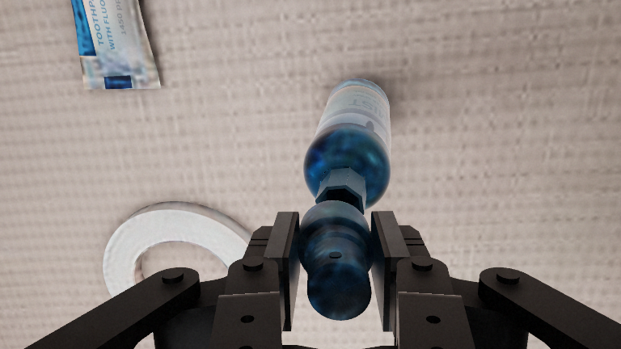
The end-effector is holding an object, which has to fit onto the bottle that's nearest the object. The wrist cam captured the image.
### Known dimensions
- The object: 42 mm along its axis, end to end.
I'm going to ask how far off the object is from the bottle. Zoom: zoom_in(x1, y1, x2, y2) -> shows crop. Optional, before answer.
zoom_in(210, 80, 440, 310)
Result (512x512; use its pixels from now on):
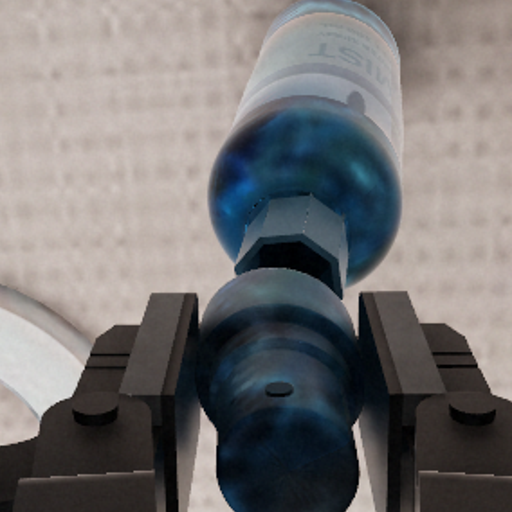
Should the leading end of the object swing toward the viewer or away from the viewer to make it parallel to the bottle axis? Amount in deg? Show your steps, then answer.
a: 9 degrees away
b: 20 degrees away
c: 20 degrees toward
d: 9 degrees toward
If it were straight, the object would be seen about 31° from end-on
It's seen about 22° from end-on
Its back end leans 31 - 22 = 9° toward the viewer, so its leading end points away from the viewer
Final answer: d
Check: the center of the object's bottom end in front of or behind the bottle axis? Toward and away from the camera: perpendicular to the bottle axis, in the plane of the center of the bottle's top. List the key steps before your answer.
Leading end at (277, 338), bottle at (288, 283)
Gap along the axis ≈ 15.2 mm
Pushed straight on, it lands at (286, 292)
Its miss has a component of 9.5 px away from the viewer
Scale that way ≈ 5.18 px/mm
Offset = 9.5 / 5.18 = 1.8 mm
Final answer: Behind
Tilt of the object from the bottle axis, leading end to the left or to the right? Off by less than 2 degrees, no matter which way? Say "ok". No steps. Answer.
Left
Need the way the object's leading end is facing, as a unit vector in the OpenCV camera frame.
[0.04, -0.27, 0.96]
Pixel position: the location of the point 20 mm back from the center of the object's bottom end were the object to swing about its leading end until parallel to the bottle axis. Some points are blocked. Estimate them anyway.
(262, 411)
